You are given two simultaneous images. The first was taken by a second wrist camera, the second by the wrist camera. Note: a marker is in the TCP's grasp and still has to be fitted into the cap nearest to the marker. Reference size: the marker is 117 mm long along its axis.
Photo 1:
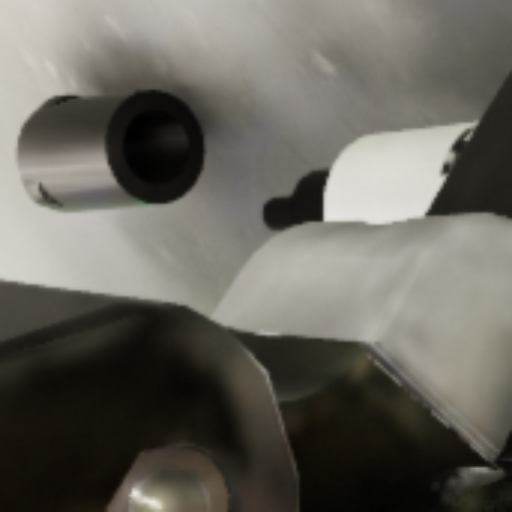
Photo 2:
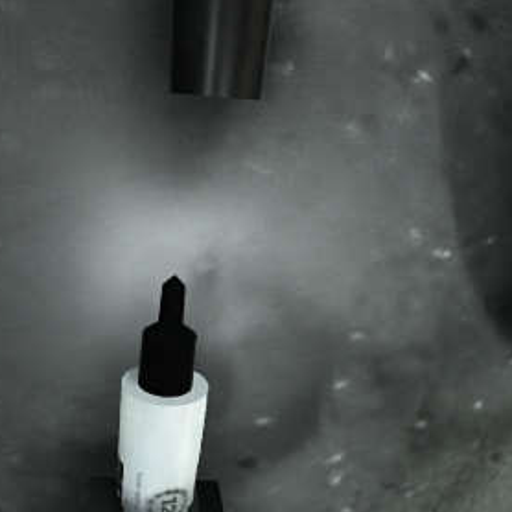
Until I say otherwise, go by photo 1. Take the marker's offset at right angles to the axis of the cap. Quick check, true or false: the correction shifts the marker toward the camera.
False
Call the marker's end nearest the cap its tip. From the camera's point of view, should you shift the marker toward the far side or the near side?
The far side
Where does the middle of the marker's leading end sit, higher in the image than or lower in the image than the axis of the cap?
lower
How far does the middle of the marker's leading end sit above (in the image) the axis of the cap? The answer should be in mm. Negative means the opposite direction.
-9.5
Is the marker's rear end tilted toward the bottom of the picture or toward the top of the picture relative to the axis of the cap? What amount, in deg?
0°
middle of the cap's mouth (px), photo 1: [156, 147]
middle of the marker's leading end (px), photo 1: [266, 214]
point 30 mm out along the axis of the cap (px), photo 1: [277, 133]
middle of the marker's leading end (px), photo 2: [175, 274]
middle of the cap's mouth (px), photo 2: [215, 96]
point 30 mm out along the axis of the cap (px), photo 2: [200, 262]
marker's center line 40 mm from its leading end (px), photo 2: [157, 466]
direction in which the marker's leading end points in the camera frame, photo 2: [0.08, -0.96, -0.27]
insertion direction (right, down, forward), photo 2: [0.07, -0.96, -0.26]
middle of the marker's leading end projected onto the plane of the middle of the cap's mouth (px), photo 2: [189, 94]
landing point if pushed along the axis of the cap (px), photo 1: [146, 215]
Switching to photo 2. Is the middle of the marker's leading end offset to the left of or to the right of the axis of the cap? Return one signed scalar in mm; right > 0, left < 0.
-4.3
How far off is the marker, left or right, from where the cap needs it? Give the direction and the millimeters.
4.3 mm left
